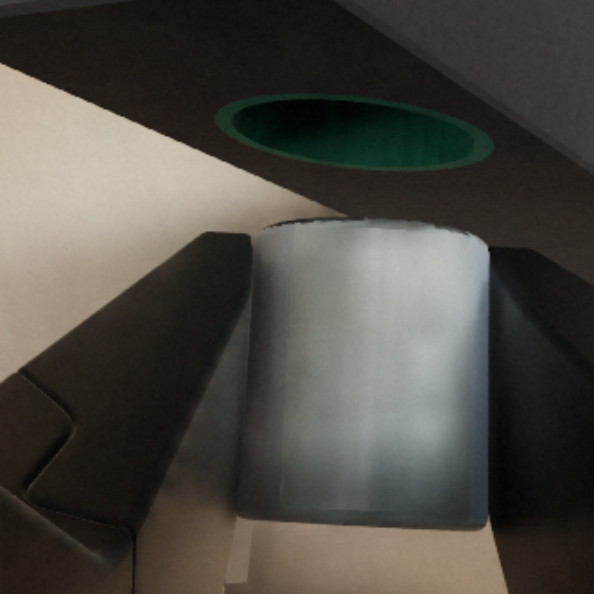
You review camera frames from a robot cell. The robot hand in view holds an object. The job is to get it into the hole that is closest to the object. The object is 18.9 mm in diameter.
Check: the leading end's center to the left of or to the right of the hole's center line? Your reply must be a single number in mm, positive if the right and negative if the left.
2.1
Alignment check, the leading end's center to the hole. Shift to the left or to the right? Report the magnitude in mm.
2.1 mm left
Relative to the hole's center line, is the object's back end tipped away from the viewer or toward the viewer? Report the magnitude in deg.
0 degrees
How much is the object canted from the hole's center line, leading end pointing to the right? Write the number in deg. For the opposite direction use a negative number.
-4
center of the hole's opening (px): (353,135)
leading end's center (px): (369,239)
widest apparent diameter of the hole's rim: 245 px
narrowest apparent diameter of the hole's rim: 63 px
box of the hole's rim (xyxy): [231, 99, 475, 167]
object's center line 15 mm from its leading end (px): (362,434)
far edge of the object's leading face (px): (366,260)
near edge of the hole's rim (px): (355,101)
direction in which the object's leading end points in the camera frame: [0.05, -0.95, 0.32]
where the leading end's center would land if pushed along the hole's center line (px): (379,138)
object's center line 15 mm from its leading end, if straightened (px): (350,433)
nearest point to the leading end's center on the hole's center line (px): (342,236)
